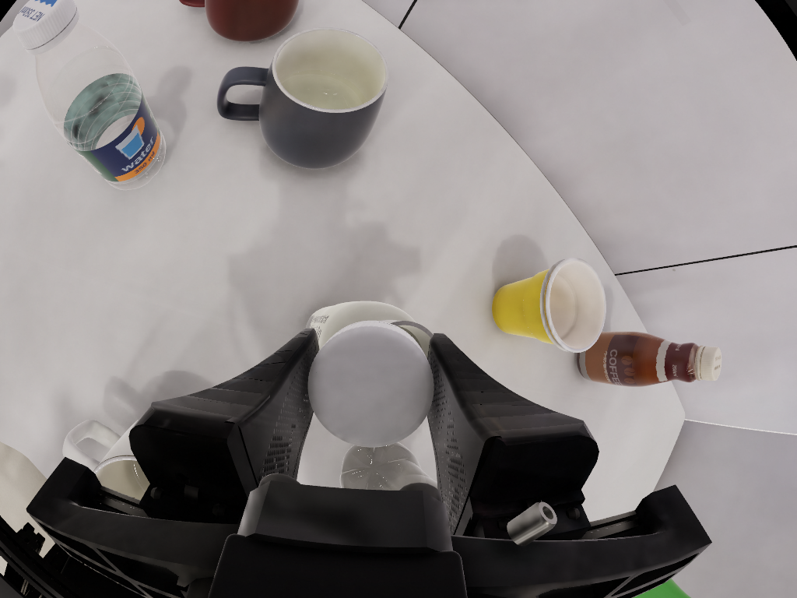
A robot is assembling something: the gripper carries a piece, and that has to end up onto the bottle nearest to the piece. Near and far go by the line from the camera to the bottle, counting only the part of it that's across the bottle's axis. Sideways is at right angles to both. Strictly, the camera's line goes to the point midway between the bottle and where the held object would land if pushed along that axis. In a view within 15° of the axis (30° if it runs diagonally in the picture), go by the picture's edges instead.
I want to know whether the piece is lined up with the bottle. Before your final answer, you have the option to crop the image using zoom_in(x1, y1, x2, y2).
zoom_in(200, 230, 510, 540)
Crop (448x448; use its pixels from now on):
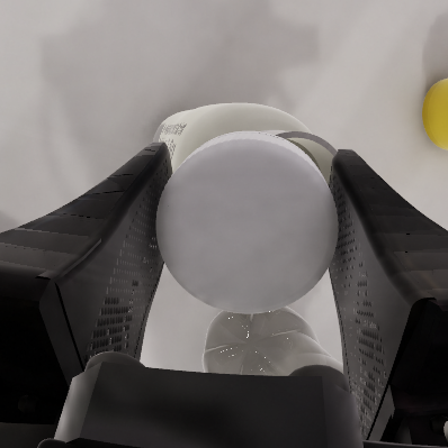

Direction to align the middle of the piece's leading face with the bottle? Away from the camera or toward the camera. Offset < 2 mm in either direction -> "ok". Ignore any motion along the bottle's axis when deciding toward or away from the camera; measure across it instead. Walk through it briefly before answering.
Leading end at (248, 212), bottle at (295, 194)
Gap along the axis ≈ 8.7 mm
Pushed straight on, it lands at (239, 206)
Its miss has a component of 47.2 px toward the camera
Scale that way ≈ 3.64 px/mm
Offset = 47.2 / 3.64 = 13.0 mm
=> away

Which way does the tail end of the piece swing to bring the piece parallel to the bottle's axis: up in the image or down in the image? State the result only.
up

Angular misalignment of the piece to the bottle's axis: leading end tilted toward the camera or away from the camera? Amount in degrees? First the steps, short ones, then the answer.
Leading end at (248, 212)
10 mm back along its center line: (247, 222)
If it were straight, that would be at (261, 218)
The difference has a component of 10.9 px toward the camera
At about 4.33 px/mm, that's 10.9 / 4.33 = 2.5 mm
Its tail end leans asin(2.5 / 10) = 14° that way, so its leading end points away from the camera
=> away, 14°
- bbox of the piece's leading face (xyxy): [168, 130, 330, 287]
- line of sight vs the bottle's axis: 23°
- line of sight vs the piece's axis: 14°
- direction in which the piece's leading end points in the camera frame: [-0.05, -0.01, 1.00]
